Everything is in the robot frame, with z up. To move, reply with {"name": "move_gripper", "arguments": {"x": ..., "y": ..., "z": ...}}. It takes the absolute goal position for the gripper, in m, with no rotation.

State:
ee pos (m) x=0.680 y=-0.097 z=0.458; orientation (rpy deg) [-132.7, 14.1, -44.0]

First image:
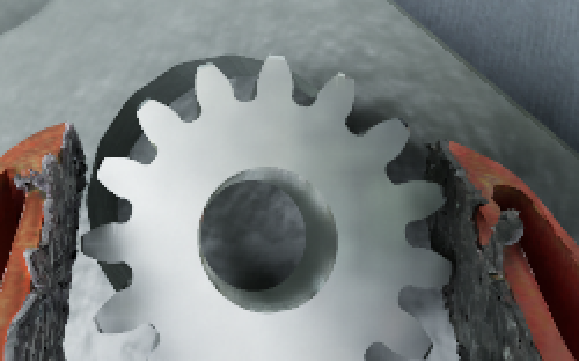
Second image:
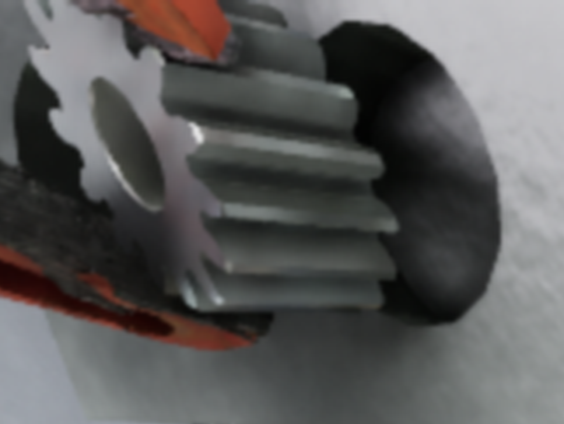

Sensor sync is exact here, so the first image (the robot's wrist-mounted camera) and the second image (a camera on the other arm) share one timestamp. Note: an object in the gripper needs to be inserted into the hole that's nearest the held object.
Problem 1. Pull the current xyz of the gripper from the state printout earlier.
x=0.680 y=-0.097 z=0.458
